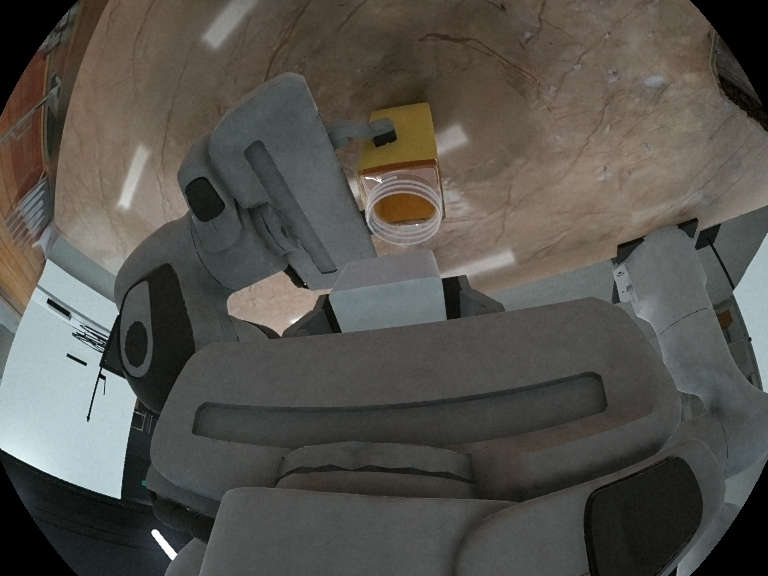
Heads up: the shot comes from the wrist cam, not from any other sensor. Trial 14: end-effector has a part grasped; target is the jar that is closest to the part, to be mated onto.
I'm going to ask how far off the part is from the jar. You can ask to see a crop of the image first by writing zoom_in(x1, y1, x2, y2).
zoom_in(300, 150, 520, 370)
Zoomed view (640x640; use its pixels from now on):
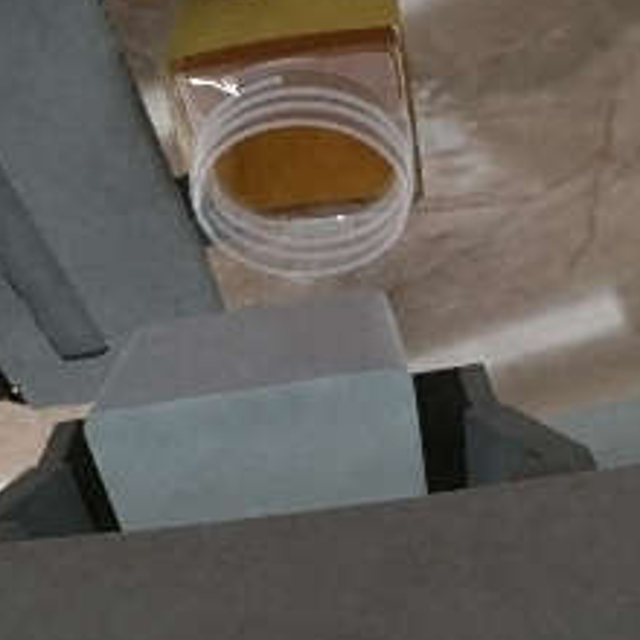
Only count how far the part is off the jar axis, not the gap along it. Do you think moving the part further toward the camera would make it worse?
No
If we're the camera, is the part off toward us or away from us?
away from us
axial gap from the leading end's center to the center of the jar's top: 0.0425 m
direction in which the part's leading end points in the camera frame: [0.08, -0.53, 0.84]
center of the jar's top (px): (302, 206)
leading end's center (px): (280, 415)
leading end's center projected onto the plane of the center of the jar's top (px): (286, 263)
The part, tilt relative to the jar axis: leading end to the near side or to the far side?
far side
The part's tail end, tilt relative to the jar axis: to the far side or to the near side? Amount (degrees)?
near side, 25 degrees
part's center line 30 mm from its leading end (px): (273, 507)
